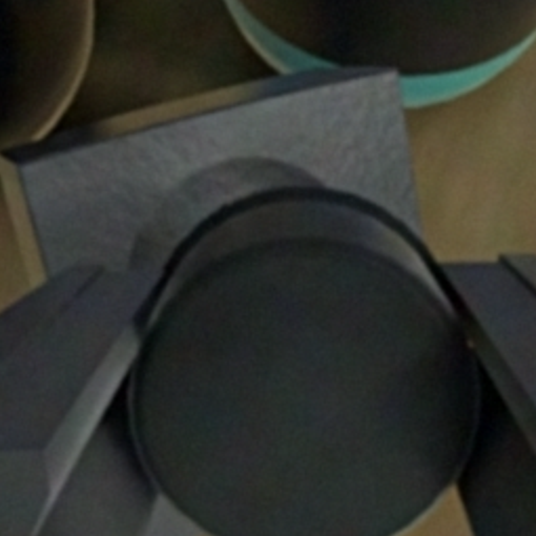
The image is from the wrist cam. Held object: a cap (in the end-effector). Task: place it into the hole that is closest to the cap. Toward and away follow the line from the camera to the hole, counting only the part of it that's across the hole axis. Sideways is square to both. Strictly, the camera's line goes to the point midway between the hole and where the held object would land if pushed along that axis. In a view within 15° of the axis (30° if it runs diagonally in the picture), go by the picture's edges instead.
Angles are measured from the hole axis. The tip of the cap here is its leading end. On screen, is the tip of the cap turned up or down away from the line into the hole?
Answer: up
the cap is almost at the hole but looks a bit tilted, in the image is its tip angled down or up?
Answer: its tip is angled up.
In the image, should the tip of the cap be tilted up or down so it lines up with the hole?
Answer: down
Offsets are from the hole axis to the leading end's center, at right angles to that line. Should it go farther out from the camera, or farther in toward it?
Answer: Farther out from the camera, 4.4 mm.
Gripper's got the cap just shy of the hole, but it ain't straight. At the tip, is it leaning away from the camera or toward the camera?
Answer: Away
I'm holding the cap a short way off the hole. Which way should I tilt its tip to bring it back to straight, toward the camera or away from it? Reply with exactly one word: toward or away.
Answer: toward
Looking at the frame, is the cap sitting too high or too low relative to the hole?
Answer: Too low
